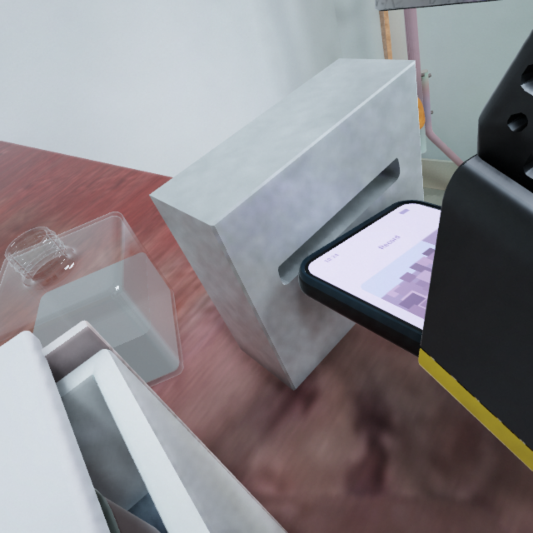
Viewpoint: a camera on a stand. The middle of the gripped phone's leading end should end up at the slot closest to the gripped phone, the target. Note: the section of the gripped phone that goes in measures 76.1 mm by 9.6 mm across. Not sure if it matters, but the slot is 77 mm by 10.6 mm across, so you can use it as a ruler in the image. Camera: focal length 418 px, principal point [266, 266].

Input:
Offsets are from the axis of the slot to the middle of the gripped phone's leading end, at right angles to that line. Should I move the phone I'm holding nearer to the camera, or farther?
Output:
I should move it nearer.
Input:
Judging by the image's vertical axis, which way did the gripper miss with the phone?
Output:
Down
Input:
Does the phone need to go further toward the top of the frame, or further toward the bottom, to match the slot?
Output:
Further toward the top
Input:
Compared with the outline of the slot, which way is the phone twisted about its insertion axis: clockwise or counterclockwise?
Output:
It's twisted clockwise.
